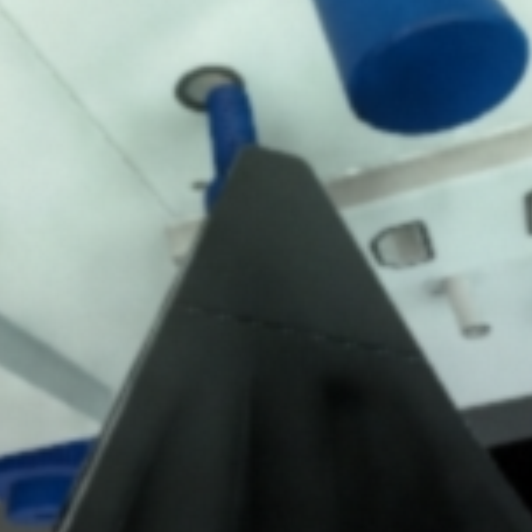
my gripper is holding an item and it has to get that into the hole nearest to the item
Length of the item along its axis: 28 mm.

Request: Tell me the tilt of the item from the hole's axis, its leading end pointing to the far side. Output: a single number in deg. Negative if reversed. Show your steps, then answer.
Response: If it were straight, the item would be seen about 51° from end-on
It's seen about 47° from end-on
Its back end leans 51 - 47 = 4° to the near side, so its leading end points to the far side
Answer: 4
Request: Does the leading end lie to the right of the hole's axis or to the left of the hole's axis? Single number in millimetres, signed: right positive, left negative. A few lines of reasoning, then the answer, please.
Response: Leading end at (227, 98), hole at (209, 90)
Gap along the axis ≈ 0.7 mm
Pushed straight in, it lands at (227, 95)
Its miss has a component of 16.1 px right
Scale that way ≈ 5.34 px/mm
Offset = 16.1 / 5.34 = 3.0 mm
Answer: 3.0
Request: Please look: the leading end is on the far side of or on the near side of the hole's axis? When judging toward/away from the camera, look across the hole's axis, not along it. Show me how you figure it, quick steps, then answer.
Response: Leading end at (227, 98), hole at (209, 90)
Gap along the axis ≈ 0.7 mm
Pushed straight in, it lands at (227, 95)
Its miss has a component of 7.9 px to the far side
Scale that way ≈ 3.5 px/mm
Offset = 7.9 / 3.5 = 2.3 mm
Answer: Far side
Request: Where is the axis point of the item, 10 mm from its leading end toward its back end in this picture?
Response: (234, 141)
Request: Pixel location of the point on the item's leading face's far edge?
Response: (229, 113)
